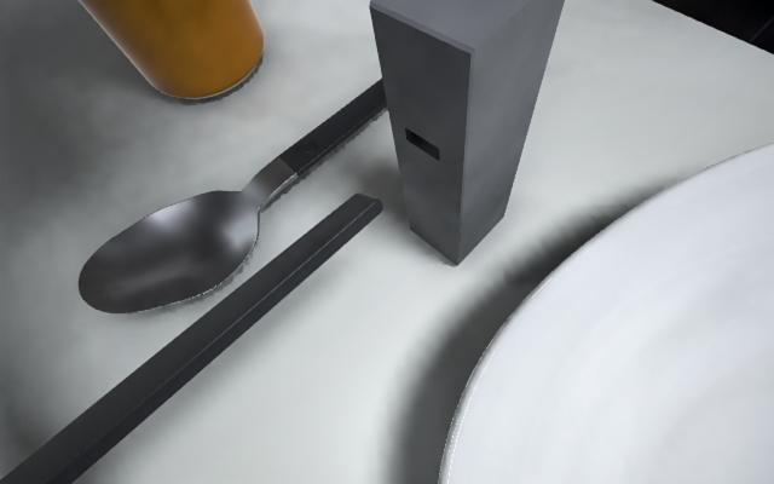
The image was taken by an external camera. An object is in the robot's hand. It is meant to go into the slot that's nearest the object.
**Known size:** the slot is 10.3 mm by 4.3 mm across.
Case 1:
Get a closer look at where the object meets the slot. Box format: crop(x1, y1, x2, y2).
crop(230, 70, 490, 330)
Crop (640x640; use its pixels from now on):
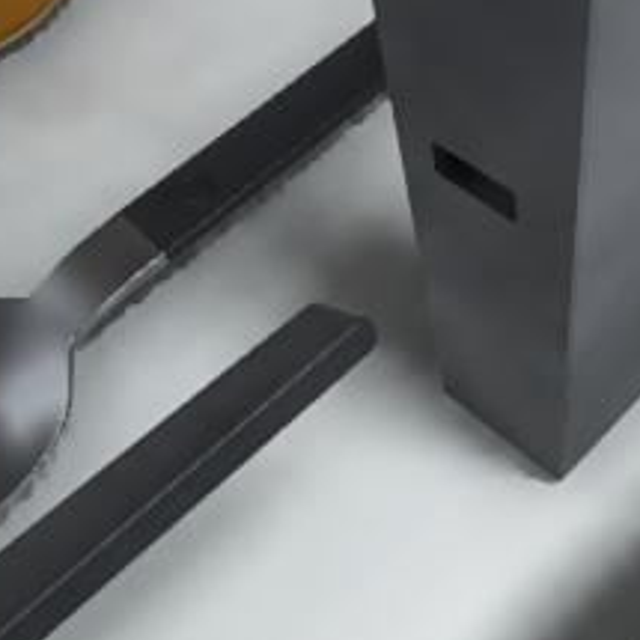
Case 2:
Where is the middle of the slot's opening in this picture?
(473, 182)
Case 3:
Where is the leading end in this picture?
(353, 315)
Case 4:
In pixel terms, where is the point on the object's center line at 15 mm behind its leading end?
(211, 432)
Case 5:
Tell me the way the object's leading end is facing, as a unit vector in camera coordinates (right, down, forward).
[0.72, -0.64, 0.27]
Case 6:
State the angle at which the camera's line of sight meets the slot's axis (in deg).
63
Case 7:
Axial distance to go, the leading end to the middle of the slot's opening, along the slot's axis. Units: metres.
0.019 m
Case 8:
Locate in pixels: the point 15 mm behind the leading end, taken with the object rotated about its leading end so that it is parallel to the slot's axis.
(217, 440)
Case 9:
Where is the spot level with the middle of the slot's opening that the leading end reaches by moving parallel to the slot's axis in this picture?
(504, 175)
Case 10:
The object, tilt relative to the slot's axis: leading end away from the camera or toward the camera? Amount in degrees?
2° away
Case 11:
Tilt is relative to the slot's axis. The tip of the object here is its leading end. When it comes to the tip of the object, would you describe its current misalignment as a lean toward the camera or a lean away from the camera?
Away
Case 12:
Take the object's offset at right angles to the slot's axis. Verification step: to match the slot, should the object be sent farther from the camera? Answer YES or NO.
YES
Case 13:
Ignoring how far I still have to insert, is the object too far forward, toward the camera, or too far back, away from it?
It's too far forward.
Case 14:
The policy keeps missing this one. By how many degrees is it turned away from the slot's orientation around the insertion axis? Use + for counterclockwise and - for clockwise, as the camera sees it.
30°
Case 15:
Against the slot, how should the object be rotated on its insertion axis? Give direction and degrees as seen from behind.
Clockwise 30°
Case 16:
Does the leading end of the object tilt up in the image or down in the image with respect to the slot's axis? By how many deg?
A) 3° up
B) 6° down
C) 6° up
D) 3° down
D
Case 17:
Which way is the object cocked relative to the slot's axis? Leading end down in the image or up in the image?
down
